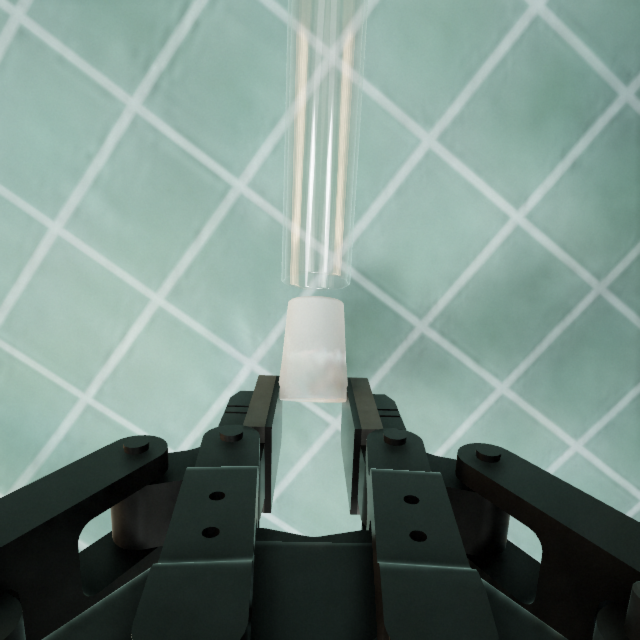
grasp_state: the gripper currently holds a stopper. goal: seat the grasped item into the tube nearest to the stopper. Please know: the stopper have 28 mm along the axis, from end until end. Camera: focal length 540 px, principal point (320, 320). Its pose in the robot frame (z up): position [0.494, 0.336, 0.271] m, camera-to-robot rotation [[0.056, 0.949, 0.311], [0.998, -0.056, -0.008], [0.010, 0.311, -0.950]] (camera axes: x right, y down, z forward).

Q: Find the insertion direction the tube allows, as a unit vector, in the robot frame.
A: [-0.99, 0.10, 0.00]
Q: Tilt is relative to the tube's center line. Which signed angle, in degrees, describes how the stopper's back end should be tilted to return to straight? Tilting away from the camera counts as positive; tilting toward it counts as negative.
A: +29.1°
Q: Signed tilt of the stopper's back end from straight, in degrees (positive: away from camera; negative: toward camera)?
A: -29.1°
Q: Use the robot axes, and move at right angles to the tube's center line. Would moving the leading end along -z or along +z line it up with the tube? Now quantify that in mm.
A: -z, 3 mm
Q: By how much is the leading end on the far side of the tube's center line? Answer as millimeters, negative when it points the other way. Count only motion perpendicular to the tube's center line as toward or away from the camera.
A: -3
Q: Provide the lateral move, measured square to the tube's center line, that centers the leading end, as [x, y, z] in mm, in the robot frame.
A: [0.0, -0.3, -3.1]
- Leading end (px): (316, 301)
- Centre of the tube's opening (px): (315, 281)
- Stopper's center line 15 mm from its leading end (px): (314, 354)
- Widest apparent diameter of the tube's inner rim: 63 px
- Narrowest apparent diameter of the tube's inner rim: 15 px
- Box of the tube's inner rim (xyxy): [284, 274, 347, 289]
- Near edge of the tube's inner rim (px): (315, 289)
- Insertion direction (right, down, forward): [0.04, -0.95, -0.31]
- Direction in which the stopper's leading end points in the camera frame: [0.03, -0.98, 0.19]
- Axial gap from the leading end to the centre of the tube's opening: 5 mm
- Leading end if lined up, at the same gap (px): (315, 298)
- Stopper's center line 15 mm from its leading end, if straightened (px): (313, 350)
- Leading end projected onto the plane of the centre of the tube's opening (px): (316, 284)
